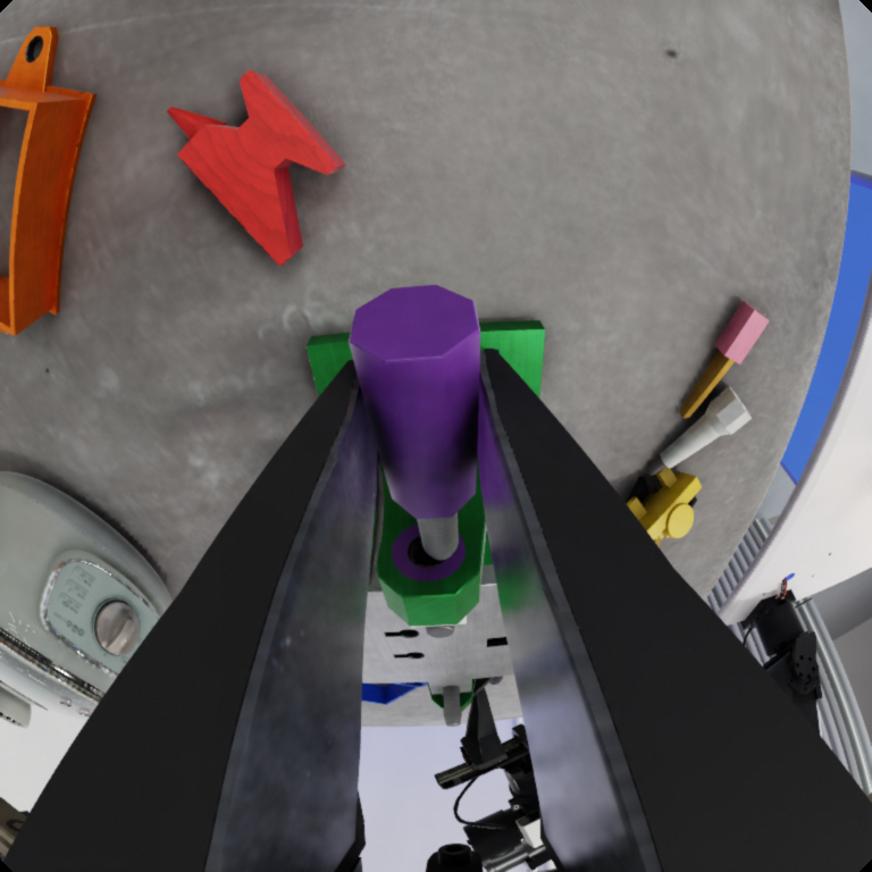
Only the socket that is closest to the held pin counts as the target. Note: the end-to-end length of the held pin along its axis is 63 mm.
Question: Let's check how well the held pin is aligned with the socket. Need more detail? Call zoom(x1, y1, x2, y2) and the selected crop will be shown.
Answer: zoom(320, 420, 550, 650)
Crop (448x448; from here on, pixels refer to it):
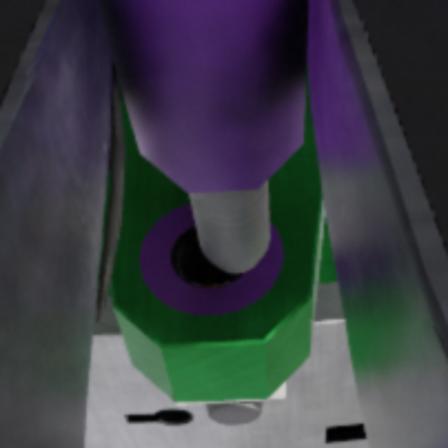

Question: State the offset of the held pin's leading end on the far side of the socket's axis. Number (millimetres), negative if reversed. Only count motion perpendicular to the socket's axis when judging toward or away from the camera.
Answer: -3

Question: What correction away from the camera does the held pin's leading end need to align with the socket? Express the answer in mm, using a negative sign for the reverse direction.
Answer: 3

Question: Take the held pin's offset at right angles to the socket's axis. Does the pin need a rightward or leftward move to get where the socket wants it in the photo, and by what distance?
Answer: Leftward, 3 mm

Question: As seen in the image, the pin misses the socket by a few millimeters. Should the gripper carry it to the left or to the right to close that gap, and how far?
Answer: To the left, 3 mm

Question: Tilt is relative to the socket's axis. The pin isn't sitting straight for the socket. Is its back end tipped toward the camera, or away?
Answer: Toward

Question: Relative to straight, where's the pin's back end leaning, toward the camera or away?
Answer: It's leaning toward the camera.

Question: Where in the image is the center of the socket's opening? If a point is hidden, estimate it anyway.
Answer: (211, 255)

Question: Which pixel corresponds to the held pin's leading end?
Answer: (236, 250)

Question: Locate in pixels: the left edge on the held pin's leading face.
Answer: (208, 254)

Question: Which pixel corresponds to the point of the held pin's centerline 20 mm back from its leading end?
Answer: (226, 171)

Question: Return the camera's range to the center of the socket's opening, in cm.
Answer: 10.3 cm

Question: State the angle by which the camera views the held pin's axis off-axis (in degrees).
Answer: 23

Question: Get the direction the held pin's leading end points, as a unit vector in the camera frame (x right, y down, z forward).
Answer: [0.06, 0.62, 0.78]

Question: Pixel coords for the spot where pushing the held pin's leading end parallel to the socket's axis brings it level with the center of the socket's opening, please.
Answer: (238, 273)

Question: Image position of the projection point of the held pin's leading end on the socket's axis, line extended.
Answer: (207, 232)

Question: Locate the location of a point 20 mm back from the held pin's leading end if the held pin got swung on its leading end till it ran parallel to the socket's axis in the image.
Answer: (222, 133)

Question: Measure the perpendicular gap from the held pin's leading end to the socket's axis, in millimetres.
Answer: 4
